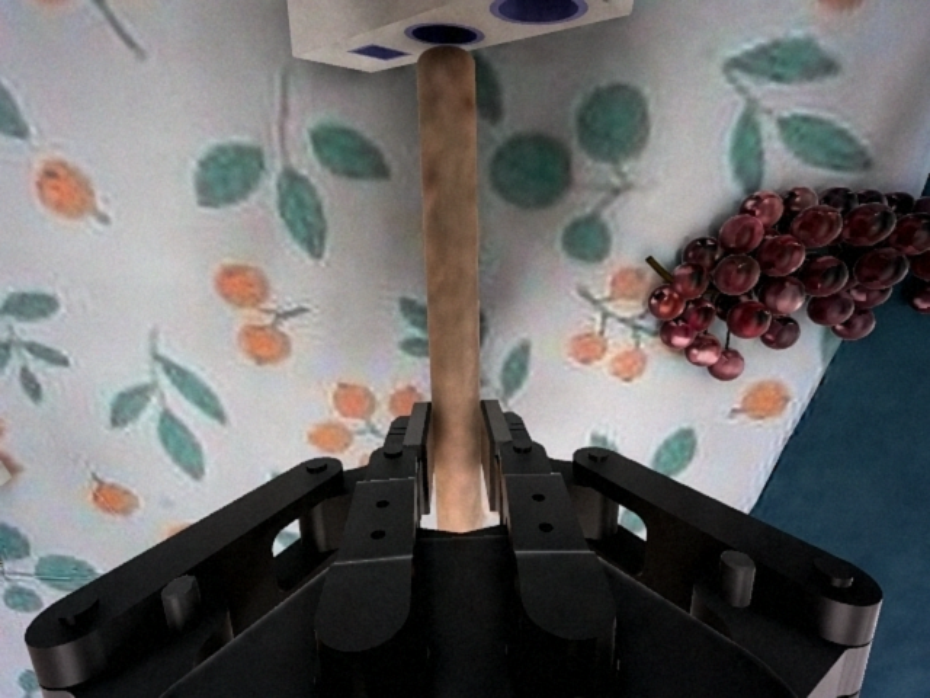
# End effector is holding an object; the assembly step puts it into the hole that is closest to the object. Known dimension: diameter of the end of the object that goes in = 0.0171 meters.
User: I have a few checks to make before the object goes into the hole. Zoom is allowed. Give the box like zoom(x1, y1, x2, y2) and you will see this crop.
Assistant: zoom(260, 0, 540, 280)
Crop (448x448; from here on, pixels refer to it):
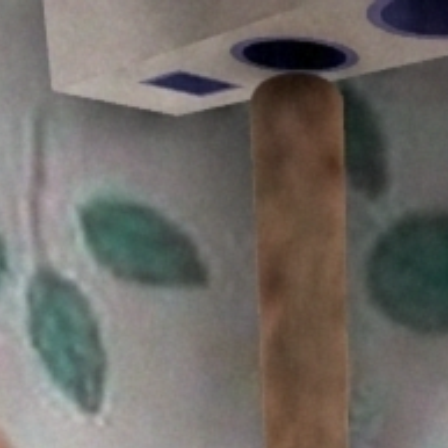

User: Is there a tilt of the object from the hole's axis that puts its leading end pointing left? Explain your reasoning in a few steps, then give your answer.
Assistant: Leading end at (295, 79)
50 mm back along its center line: (304, 364)
If it were straight, that would be at (291, 363)
The difference has a component of 13.1 px right
At about 4.91 px/mm, that's 13.1 / 4.91 = 2.7 mm
Its rear end leans asin(2.7 / 50) = 3° that way, so its leading end points left
Answer: yes

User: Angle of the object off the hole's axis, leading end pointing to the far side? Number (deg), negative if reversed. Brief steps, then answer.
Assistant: If it were straight, the object would be seen about 78° from end-on
It's seen about 70° from end-on
Its rear end leans 78 - 70 = 8° to the near side, so its leading end points to the far side
Answer: 8

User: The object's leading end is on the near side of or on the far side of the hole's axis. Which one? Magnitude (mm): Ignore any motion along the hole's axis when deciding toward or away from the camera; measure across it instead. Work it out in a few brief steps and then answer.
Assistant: Leading end at (295, 79), hole at (294, 56)
Gap along the axis ≈ 2.1 mm
Pushed straight in, it lands at (296, 65)
Its miss has a component of 8.8 px to the far side
Scale that way ≈ 1.57 px/mm
Offset = 8.8 / 1.57 = 5.6 mm
Answer: far side, 5.6 mm

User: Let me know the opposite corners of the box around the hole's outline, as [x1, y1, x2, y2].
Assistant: [242, 40, 346, 70]

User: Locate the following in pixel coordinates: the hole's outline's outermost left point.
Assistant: (241, 53)

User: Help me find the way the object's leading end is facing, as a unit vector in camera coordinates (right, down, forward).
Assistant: [-0.02, -0.97, -0.25]

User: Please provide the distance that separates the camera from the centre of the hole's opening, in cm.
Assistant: 14.8 cm

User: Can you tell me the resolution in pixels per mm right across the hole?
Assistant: 5.8

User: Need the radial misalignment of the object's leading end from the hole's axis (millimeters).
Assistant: 5.6 mm
